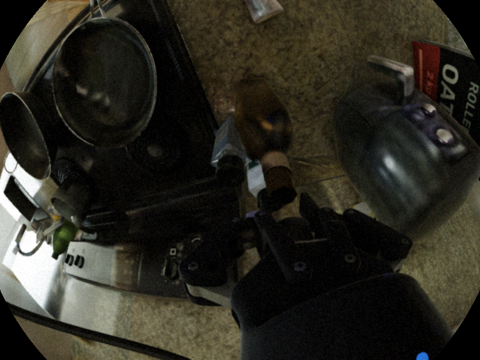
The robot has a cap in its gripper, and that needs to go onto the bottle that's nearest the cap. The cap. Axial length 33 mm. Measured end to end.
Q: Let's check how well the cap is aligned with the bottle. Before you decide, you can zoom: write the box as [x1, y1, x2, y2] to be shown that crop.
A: [240, 160, 340, 260]
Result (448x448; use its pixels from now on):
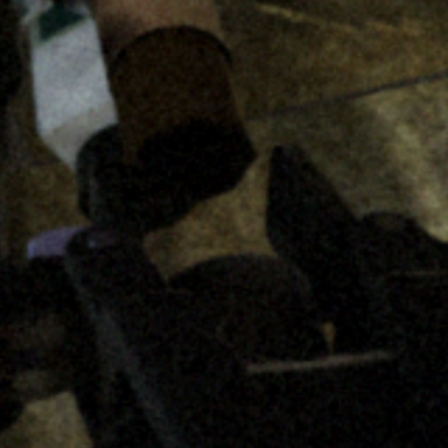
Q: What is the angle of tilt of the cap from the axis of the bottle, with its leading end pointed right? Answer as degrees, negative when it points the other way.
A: 0
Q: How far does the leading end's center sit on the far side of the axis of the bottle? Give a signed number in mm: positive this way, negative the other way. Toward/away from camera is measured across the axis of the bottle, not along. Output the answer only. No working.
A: 10
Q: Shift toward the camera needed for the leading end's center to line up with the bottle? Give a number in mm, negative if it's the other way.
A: 10
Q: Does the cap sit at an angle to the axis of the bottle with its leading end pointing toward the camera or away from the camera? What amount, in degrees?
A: away, 6 degrees
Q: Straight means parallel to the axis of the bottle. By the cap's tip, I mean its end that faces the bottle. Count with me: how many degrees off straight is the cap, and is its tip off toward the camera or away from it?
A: 6 degrees, away from the camera.
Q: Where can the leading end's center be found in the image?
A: (227, 305)
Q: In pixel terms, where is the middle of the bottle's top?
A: (192, 164)
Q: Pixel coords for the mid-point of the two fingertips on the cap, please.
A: (194, 189)
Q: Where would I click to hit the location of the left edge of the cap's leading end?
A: (144, 324)
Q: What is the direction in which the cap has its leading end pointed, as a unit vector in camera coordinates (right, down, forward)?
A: [0.02, -0.60, 0.80]
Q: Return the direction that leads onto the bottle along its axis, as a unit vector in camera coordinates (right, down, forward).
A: [-0.02, -0.68, 0.73]
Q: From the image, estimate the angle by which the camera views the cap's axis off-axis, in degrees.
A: 54 degrees
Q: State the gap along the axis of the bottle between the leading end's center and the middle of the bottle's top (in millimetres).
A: 26 mm
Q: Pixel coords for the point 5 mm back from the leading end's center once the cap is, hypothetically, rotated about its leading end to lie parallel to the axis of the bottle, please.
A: (232, 328)
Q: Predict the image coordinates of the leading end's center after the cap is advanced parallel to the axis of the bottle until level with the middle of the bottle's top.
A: (202, 196)
